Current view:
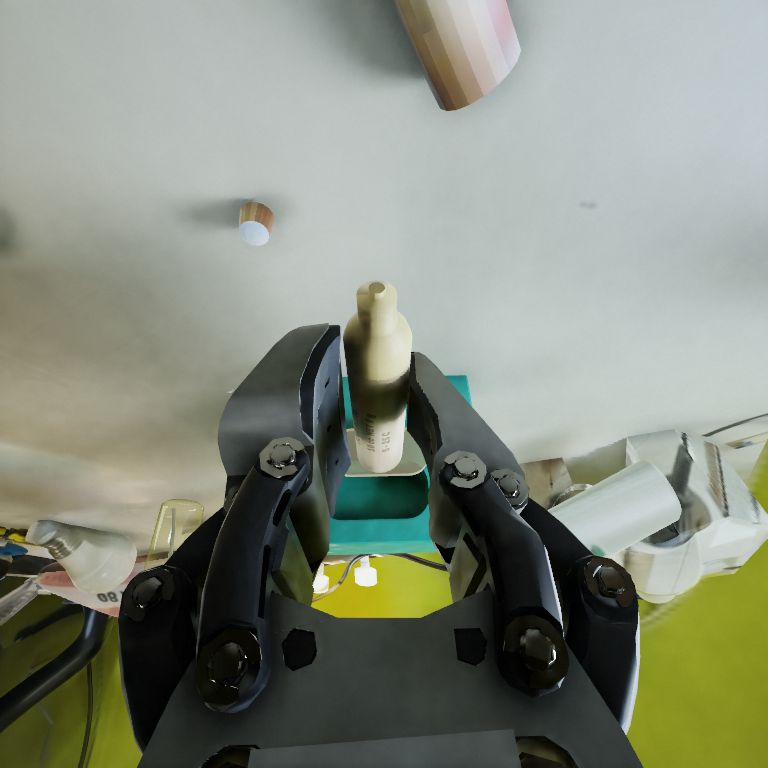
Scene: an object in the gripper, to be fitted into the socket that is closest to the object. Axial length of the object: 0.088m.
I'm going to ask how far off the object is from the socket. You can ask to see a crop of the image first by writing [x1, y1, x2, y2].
[190, 210, 570, 590]
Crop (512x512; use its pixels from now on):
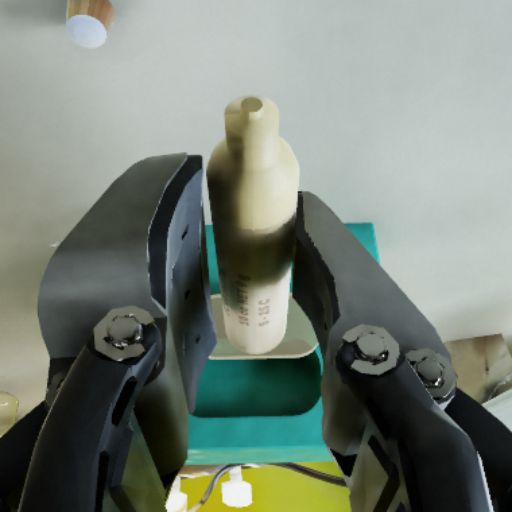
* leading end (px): [255, 326]
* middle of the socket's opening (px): [248, 375]
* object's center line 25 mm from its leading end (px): [254, 286]
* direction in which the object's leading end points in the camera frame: [0.00, 0.57, 0.82]
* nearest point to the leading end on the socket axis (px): [248, 374]
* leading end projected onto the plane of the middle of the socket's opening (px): [255, 328]
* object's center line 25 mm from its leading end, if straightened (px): [254, 286]
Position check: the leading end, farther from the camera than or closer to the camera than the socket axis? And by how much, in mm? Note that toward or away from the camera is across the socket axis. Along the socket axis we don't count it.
14.9 mm farther
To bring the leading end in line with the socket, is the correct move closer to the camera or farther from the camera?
closer
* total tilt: 0.2°
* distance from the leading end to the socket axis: 15.1 mm
